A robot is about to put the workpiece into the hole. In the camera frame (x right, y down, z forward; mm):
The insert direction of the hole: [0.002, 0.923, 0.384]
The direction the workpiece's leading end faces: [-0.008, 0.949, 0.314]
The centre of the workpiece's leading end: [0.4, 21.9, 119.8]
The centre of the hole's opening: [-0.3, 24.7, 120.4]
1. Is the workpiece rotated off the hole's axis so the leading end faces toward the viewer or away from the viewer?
Toward
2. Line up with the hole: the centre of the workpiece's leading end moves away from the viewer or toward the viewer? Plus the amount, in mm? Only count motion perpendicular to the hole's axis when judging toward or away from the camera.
Toward, 0.5 mm
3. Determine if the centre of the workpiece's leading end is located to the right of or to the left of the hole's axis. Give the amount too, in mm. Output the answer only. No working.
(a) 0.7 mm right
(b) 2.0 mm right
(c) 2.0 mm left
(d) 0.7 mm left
a
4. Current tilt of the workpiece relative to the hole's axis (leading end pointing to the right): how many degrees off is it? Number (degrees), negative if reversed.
-1
